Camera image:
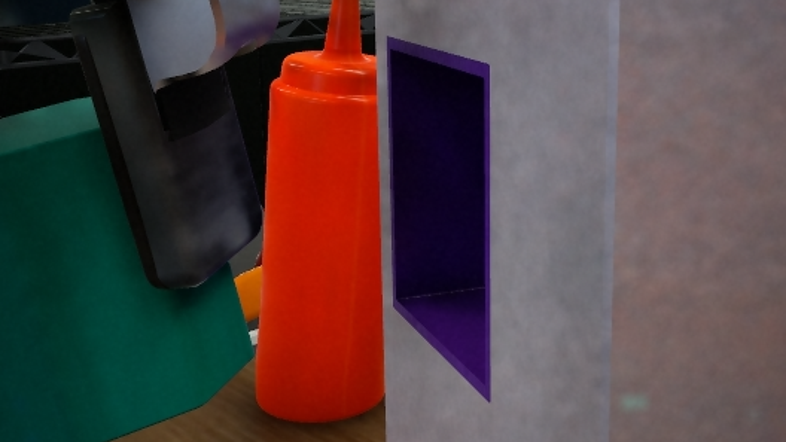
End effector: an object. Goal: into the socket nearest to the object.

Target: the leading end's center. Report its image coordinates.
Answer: [208, 219]
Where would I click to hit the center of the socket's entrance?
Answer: [434, 204]
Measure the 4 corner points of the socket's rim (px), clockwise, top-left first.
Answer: [390, 48], [484, 77], [485, 385], [396, 299]
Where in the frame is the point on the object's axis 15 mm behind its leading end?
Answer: [107, 251]
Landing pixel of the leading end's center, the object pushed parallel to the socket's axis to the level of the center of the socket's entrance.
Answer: [423, 198]
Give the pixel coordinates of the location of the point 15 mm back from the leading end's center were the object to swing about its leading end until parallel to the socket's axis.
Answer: [103, 230]
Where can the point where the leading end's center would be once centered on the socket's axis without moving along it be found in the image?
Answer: [214, 226]
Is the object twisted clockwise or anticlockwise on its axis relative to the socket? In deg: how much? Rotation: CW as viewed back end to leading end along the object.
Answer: 2° anticlockwise
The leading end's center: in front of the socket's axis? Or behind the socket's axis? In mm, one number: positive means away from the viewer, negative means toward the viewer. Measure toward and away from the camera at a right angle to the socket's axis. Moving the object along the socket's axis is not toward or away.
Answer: 4.9
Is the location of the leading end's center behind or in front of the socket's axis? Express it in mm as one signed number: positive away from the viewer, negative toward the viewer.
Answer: 4.9
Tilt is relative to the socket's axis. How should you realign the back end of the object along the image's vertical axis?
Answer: Tilt it up
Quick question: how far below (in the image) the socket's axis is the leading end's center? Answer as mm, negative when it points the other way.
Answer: -1.1
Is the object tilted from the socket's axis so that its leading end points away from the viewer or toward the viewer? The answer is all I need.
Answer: Away
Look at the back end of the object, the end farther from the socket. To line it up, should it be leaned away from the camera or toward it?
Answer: Away
